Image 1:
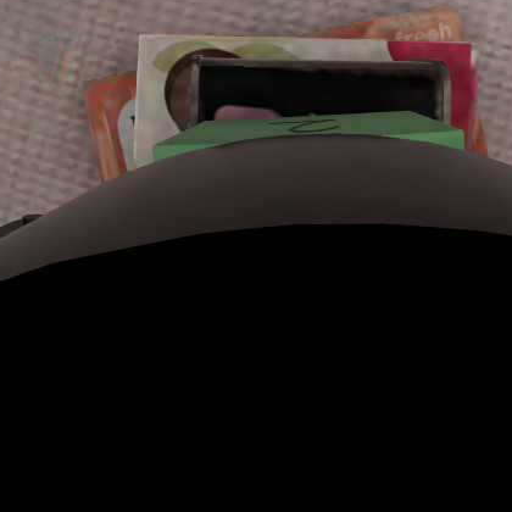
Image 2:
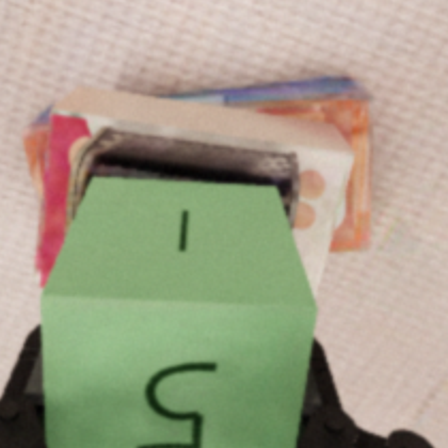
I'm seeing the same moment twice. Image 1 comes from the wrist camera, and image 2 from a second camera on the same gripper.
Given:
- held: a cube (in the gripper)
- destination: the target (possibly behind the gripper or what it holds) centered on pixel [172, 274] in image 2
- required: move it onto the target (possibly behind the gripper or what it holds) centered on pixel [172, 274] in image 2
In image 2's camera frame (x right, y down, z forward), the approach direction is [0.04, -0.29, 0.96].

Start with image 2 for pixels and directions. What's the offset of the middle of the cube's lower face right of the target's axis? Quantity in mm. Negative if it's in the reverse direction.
+2.5

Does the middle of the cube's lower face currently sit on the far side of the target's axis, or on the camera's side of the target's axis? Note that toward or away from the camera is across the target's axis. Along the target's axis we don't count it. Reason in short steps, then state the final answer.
Image 2: leading end at (180, 260), target at (172, 274)
Image 1: leading end at (312, 218), target at (319, 190)
Let g be the gap along the axis, d the offset away from image 2's camera, and s the offset to the right in image 2
s ≈ 2.5 mm
In image 2 it looks -5.7 mm out along the axis: 0.56 g + 0.83 d - 0.01 s = -5.7
In image 1 it looks 7.8 mm out along the axis: 0.23 g - 0.9 d - 0.37 s = 7.8
Solving: g = 3.1 mm, d = -8.9 mm
Final answer: Camera's side

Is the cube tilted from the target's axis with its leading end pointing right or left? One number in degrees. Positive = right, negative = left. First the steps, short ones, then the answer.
Leading end at (180, 260)
50 mm back along its center line: (176, 356)
If it were straight, that would be at (167, 352)
The difference has a component of 9.4 px right
At about 3.31 px/mm, that's 9.4 / 3.31 = 2.8 mm
Its back end leans asin(2.8 / 50) = 3° that way, so its leading end points left
Final answer: -3

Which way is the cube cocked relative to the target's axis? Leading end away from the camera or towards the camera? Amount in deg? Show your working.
If it were straight, the cube would be seen about 33° from end-on
It's seen about 34° from end-on
Its back end leans 34 - 33 = 1° away from the camera, so its leading end points towards the camera
Final answer: 1° towards

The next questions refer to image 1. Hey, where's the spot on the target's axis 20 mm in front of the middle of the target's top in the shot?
(325, 204)

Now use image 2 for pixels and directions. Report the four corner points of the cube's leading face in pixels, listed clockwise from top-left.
(91, 175), (277, 185), (259, 336), (92, 328)

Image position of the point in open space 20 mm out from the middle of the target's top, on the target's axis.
(166, 306)

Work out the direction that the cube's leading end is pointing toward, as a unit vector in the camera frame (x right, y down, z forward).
[-0.01, -0.31, 0.95]

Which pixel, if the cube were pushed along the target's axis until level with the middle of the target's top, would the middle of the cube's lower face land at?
(181, 256)

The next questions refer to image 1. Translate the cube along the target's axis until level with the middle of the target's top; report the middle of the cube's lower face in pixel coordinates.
(311, 215)

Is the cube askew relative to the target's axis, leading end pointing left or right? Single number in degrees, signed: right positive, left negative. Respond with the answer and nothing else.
+3
